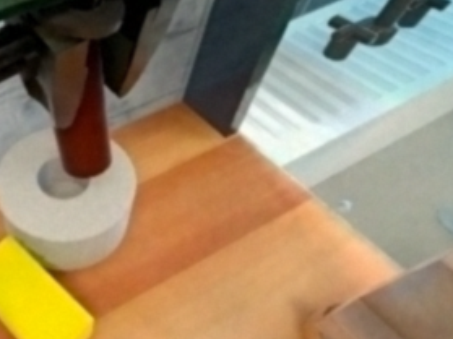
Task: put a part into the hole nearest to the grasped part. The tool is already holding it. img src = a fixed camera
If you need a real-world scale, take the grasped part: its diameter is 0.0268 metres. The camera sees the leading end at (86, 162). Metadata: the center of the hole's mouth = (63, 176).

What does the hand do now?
Tilt the part's tail end 9° right and 12° toward the camera, pivoting on its leading end. Move the part 12.5 mm left and 5.0 mm toward the camera. Then guide it straight in.
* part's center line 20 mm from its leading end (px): (81, 131)
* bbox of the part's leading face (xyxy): [62, 146, 112, 179]
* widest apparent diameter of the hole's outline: 54 px
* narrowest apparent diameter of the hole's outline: 43 px
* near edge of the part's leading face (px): (86, 178)
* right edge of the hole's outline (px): (90, 176)
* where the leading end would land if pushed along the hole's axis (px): (86, 169)
